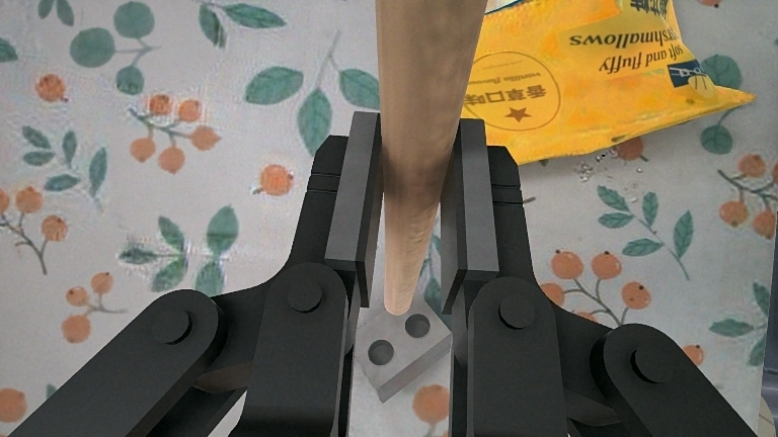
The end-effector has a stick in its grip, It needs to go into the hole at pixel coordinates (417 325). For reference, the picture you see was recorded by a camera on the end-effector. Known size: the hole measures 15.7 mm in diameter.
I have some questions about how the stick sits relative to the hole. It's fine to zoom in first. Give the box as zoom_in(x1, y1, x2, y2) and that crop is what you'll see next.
zoom_in(340, 240, 460, 360)
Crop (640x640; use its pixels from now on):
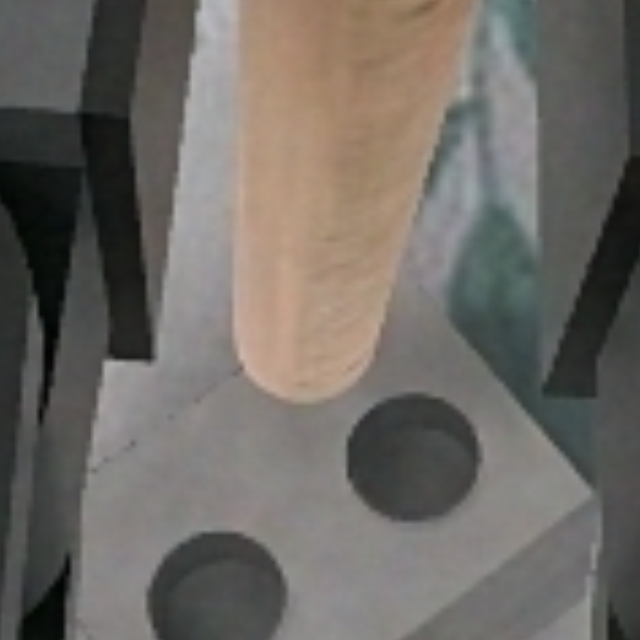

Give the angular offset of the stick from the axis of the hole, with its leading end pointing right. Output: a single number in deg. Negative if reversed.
-4

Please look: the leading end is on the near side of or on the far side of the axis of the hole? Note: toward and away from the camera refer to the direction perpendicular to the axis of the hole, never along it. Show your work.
Leading end at (305, 332), hole at (412, 456)
Gap along the axis ≈ 31.6 mm
Pushed straight in, it lands at (325, 448)
Its miss has a component of 19.3 px to the far side
Scale that way ≈ 8.2 px/mm
Offset = 19.3 / 8.2 = 2.4 mm
Final answer: Far side

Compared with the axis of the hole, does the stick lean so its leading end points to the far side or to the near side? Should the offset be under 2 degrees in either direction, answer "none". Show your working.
Leading end at (305, 332)
50 mm back along its center line: (319, 202)
If it were straight, that would be at (262, 83)
The difference has a component of 116.5 px to the near side
At about 10.19 px/mm, that's 116.5 / 10.19 = 11.4 mm
Its back end leans asin(11.4 / 50) = 13° that way, so its leading end points to the far side
Final answer: Far side
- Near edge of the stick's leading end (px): (313, 404)
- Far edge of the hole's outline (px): (403, 393)
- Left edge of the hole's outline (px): (345, 465)
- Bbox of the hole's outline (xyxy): [345, 393, 480, 522]
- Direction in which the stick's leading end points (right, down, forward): [0.00, 0.41, 0.91]
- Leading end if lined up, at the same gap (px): (402, 341)
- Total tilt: 14 degrees
